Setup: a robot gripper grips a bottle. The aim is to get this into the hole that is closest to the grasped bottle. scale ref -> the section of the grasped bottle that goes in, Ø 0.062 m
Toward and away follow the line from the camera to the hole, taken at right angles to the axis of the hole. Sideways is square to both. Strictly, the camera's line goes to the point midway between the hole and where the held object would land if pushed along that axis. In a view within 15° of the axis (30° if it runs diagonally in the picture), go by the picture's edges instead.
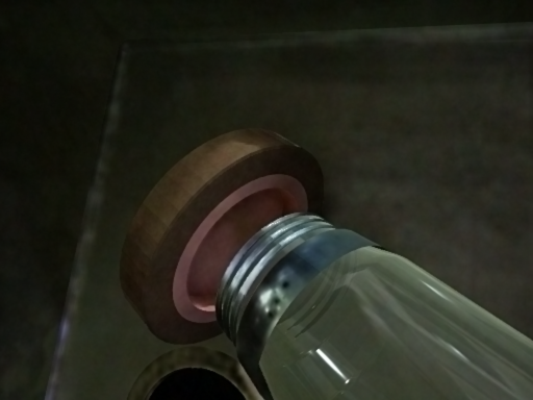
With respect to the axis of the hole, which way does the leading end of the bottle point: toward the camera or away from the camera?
away
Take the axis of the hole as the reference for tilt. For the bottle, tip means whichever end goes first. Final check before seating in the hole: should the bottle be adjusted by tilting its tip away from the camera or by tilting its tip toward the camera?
It should be adjusted by tilting its tip 7.9° toward the camera.
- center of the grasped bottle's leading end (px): (277, 276)
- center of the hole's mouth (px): (247, 251)
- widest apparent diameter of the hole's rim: 148 px
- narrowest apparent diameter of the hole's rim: 76 px
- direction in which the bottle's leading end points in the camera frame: [-0.61, -0.45, 0.66]
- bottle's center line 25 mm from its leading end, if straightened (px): (322, 315)
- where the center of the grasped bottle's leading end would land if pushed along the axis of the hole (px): (248, 251)
